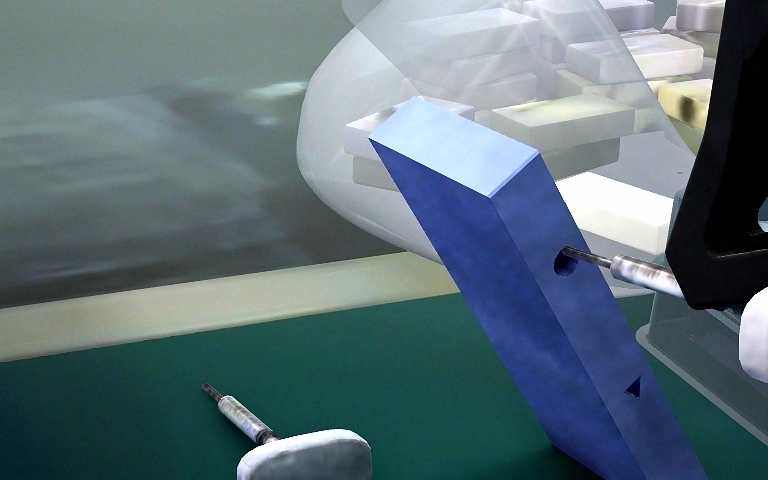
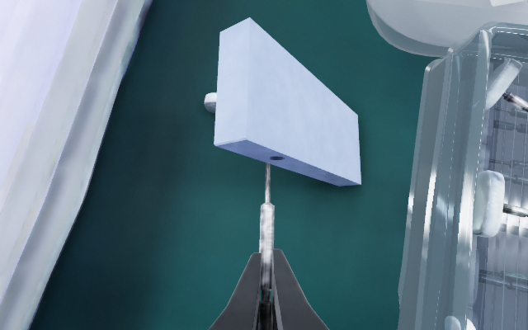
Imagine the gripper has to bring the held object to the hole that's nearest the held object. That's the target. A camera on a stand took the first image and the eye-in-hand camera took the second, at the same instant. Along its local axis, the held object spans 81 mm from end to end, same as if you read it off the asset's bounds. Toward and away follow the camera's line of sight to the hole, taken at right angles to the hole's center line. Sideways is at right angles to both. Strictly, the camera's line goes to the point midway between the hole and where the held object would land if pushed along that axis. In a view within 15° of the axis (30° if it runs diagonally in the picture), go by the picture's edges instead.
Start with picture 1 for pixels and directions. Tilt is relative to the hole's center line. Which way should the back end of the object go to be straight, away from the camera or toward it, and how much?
Away from the camera, 4 degrees.

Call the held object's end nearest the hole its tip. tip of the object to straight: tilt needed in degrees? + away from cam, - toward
-4°

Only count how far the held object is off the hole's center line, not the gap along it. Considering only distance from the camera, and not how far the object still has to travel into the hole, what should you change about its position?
Move it farther from the camera

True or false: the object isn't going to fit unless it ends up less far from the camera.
False

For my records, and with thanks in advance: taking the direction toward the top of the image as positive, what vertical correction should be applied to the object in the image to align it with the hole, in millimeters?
-2.3 mm

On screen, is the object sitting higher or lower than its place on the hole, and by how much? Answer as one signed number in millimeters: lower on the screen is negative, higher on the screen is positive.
+2.3 mm

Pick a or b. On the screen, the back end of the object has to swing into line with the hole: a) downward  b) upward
a

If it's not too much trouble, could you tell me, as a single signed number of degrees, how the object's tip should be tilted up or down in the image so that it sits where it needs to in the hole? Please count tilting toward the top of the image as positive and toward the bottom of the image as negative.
+7°

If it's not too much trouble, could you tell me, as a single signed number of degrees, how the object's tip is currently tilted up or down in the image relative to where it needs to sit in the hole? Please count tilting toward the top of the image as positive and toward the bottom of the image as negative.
-7°
